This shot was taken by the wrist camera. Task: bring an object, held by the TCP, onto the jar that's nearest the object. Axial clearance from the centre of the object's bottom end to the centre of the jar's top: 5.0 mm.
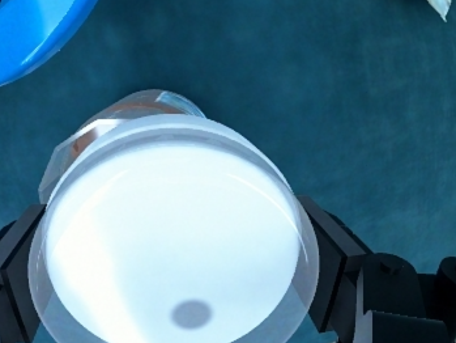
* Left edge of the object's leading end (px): (57, 206)
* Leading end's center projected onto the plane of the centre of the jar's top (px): (171, 222)
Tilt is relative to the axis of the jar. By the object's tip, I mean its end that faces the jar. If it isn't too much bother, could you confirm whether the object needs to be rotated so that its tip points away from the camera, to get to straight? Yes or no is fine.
No
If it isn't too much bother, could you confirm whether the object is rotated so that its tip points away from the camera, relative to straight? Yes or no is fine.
Yes
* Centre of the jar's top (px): (130, 215)
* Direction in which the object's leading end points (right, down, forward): [-0.01, -0.34, 0.94]
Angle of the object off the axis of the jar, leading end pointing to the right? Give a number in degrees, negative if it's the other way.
-5
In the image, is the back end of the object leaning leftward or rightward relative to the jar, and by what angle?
Rightward, 5°
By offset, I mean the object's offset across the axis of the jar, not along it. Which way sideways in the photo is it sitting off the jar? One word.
right
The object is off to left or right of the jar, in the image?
Right
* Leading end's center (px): (171, 230)
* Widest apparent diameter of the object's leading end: 226 px
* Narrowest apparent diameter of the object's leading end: 201 px
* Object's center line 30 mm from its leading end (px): (175, 294)
